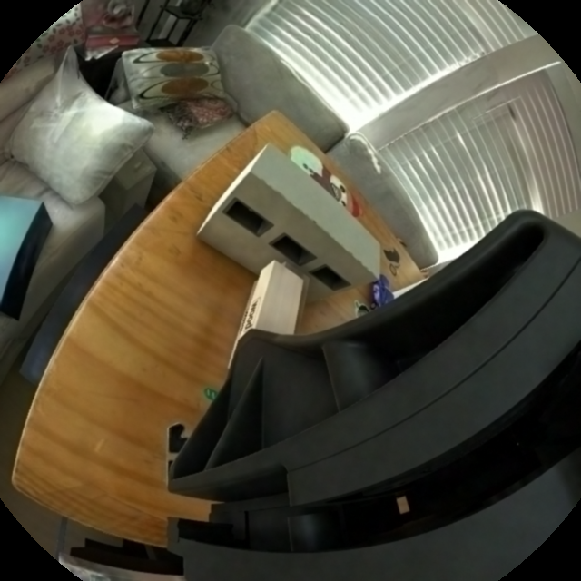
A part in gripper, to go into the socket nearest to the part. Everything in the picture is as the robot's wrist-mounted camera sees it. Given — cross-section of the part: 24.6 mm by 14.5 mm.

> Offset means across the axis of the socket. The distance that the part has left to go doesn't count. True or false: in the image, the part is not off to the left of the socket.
False

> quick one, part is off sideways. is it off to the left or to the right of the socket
to the left

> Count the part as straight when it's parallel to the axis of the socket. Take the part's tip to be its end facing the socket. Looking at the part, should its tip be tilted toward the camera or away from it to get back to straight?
toward

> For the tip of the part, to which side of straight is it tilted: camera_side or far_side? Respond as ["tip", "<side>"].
["tip", "far_side"]
